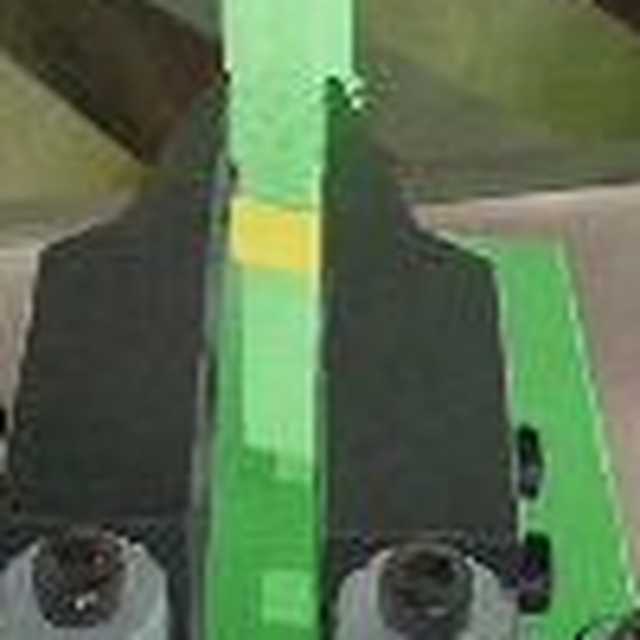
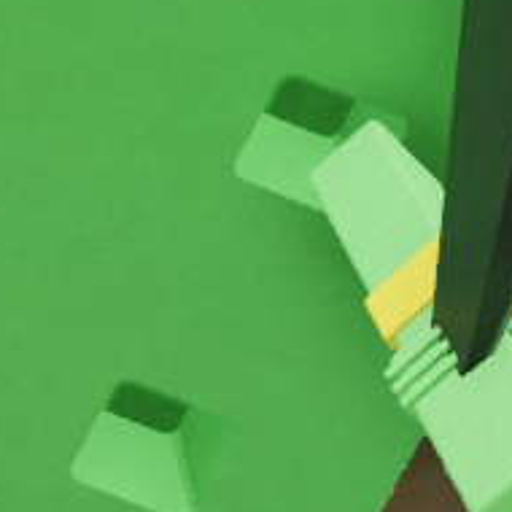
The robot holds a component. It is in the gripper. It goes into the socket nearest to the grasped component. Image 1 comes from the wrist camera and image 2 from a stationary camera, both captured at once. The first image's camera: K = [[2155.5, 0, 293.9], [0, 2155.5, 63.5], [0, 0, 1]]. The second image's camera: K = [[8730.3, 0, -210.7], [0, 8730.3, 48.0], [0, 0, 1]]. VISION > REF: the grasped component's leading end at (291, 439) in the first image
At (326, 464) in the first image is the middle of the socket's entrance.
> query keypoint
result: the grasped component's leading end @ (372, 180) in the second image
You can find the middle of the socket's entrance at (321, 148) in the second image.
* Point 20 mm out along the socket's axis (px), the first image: (342, 261)
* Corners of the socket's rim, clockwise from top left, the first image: (278, 440), (376, 448), (375, 489), (273, 480)
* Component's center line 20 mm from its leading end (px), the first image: (289, 240)
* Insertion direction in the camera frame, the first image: [-0.07, 0.96, 0.28]
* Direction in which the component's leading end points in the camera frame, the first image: [0.01, 0.93, 0.35]
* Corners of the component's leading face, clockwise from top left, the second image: (301, 175), (372, 112), (443, 185), (373, 247)
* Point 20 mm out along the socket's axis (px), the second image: (359, 290)
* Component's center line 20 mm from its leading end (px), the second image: (445, 311)
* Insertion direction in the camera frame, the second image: [-0.06, -0.43, 0.90]
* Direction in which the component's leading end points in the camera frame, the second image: [-0.16, -0.39, 0.91]
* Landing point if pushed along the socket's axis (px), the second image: (368, 164)
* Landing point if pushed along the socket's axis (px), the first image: (290, 462)

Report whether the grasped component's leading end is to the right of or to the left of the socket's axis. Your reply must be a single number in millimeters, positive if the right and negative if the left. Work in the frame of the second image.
2.6

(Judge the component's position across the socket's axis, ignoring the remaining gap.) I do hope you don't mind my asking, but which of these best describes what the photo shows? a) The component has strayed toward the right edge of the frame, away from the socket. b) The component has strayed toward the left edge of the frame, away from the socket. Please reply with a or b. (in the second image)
a

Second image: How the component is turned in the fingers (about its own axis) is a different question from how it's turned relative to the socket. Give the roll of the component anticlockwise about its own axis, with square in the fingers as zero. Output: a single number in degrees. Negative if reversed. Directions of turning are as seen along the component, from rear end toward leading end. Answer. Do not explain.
-25

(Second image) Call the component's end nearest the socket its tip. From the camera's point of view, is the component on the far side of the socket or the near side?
The far side

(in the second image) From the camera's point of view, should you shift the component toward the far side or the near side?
The near side

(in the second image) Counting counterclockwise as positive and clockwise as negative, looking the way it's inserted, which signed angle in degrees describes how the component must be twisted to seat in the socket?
23°

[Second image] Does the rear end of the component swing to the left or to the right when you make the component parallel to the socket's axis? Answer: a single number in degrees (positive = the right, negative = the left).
-6

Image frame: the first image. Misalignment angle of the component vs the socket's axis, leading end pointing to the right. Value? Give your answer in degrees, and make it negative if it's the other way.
4
